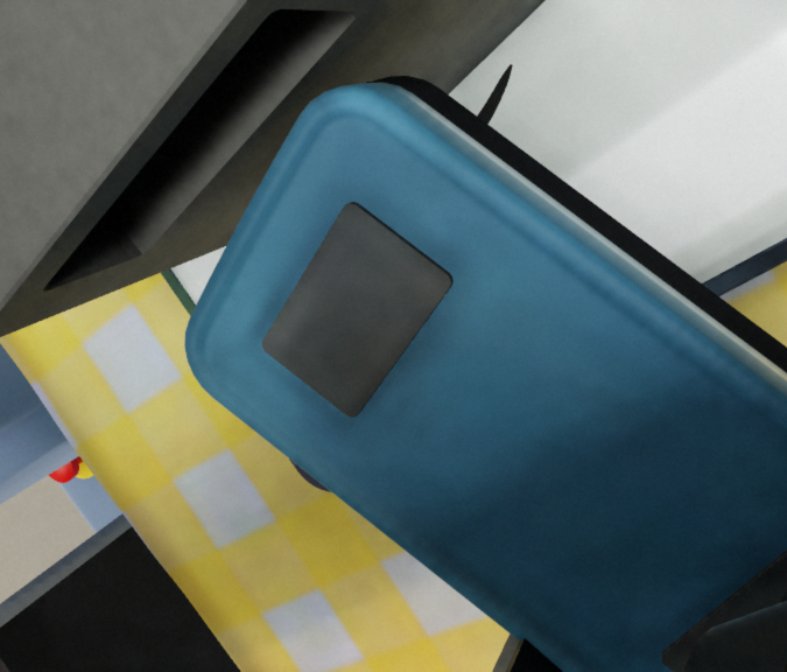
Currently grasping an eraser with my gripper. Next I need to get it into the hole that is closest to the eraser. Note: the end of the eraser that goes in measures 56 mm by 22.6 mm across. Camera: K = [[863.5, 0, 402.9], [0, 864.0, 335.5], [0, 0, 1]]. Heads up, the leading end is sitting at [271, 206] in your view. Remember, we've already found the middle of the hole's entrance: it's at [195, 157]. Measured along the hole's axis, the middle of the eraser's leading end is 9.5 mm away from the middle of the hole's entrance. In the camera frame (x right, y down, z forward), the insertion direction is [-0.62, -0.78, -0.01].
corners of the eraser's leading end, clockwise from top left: [306, 89], [371, 74], [245, 293], [173, 337]
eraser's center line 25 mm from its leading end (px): [399, 306]
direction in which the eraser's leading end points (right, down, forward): [-0.79, -0.61, 0.07]
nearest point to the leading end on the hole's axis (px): [237, 210]
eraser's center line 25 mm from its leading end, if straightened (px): [373, 334]
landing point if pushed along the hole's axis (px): [232, 158]
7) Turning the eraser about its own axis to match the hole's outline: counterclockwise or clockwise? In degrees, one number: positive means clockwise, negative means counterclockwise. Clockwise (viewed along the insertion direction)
-1
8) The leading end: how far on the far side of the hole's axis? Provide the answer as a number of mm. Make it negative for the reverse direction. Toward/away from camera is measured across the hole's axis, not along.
+11.9
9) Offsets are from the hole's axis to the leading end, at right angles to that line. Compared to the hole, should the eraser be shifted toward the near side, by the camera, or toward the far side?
Toward the near side, 11.9 mm.
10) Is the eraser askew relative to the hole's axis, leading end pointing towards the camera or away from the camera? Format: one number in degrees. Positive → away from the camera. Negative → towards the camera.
+5
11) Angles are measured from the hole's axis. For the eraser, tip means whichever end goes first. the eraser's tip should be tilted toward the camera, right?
yes
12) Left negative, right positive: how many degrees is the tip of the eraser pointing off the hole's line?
-13°
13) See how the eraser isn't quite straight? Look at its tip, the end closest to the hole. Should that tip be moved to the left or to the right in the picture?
Right
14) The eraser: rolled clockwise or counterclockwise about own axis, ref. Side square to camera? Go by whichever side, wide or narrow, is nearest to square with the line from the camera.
counterclockwise
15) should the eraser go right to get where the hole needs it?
no
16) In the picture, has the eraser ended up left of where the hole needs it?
No
